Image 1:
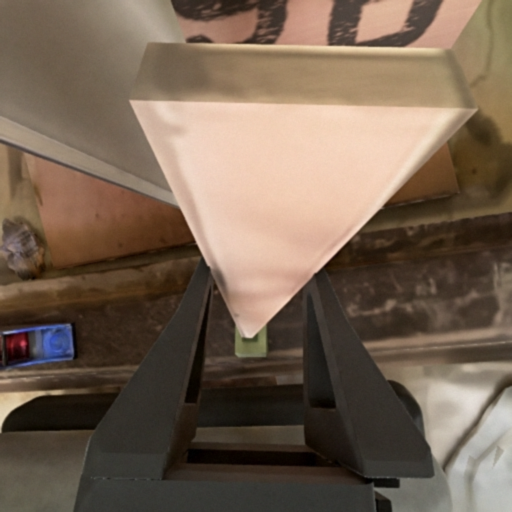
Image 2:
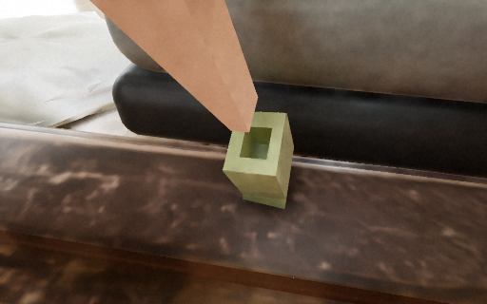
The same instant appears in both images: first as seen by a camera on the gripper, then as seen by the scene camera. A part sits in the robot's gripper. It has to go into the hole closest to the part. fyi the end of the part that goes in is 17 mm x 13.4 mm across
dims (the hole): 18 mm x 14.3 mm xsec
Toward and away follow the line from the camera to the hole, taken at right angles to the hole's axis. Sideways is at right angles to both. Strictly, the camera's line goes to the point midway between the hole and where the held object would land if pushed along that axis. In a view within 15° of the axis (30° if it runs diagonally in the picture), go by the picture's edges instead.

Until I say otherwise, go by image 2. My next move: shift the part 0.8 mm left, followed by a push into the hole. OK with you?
Not yet. Tilt the part's back end 6 deg right, pivoting on its leading end. Roll it 3 deg counterclockwise, as seen from its back end. Then make that move, and slide it straight in.
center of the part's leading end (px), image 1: [247, 327]
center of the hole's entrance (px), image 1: [249, 331]
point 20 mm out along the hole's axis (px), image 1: [248, 328]
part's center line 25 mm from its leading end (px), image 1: [248, 319]
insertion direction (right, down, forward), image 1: [0.02, 0.39, 0.92]
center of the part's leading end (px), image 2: [244, 114]
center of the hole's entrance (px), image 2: [256, 142]
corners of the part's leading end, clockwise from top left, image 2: [240, 96], [258, 97], [249, 132], [230, 131]
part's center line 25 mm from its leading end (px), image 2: [221, 79]
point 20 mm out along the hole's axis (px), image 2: [246, 122]
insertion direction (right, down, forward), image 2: [0.24, 0.41, 0.88]
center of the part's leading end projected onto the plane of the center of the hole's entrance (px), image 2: [257, 142]
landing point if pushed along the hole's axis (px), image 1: [248, 332]
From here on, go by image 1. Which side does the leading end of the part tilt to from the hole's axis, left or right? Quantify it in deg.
5 deg left
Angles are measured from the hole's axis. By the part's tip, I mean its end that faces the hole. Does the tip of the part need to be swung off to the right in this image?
Yes.
